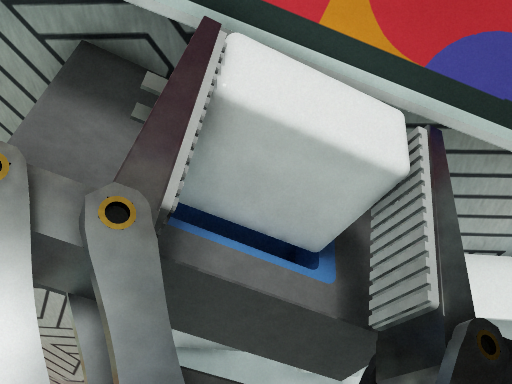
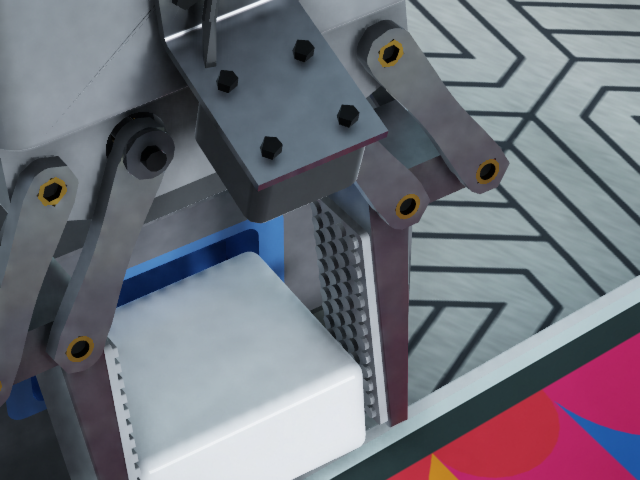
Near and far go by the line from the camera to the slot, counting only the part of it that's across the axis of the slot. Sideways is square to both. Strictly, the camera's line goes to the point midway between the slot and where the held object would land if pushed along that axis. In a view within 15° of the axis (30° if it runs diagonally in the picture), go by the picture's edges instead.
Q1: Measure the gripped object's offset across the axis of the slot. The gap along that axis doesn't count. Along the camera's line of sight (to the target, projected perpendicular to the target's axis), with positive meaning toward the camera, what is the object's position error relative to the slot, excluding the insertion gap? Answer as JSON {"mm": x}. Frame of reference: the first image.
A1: {"mm": -2.8}
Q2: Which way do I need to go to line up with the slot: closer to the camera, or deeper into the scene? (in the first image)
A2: Closer to the camera.
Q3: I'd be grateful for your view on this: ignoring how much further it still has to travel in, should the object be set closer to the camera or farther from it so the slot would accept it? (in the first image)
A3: closer
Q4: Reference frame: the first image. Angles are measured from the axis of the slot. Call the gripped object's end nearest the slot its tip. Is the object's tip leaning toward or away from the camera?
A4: It's leaning away from the camera.
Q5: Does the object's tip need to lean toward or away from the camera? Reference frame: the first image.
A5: It needs to lean toward the camera.
